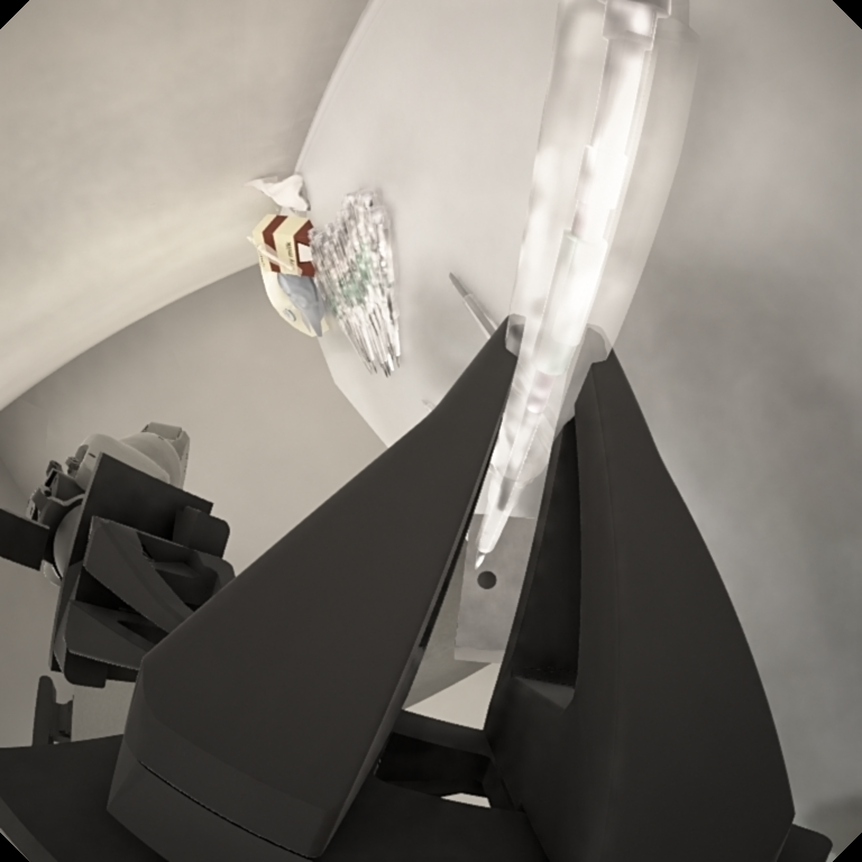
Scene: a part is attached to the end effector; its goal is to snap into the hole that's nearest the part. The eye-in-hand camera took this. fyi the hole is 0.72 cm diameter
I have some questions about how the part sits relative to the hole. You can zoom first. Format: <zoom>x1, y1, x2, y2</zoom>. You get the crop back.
<zoom>420, 500, 540, 620</zoom>
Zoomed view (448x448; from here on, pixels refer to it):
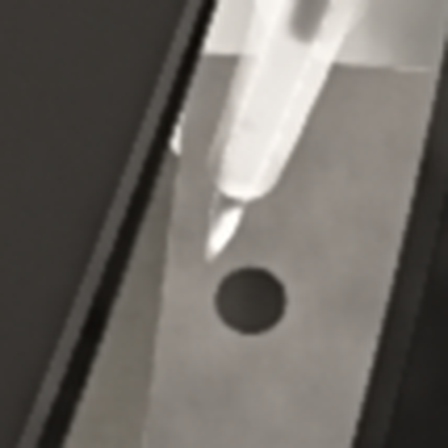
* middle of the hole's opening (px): [250, 300]
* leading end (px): [214, 240]
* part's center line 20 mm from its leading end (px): [250, 149]
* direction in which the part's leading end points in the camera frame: [-0.05, 0.64, 0.76]
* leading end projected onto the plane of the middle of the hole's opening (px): [206, 286]

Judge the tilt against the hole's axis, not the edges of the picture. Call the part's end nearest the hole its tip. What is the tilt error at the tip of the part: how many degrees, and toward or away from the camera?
5° toward the camera

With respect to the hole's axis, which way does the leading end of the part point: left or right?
left

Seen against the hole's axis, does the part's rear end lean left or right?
right
